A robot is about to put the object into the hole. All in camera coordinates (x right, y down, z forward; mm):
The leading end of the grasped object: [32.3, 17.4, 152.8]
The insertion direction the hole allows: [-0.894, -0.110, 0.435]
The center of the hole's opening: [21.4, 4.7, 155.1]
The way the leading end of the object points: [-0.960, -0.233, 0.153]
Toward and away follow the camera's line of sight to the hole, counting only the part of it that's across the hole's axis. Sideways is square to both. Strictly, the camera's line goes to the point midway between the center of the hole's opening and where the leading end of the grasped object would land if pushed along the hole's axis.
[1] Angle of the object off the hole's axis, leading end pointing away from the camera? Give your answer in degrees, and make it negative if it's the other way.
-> -17
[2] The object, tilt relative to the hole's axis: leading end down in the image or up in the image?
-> up
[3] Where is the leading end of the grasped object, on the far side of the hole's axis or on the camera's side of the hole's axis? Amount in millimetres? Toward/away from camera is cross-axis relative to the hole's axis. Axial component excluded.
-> far side, 4 mm
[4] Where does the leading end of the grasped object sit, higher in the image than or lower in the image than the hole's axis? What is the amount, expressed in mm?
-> lower, 11 mm
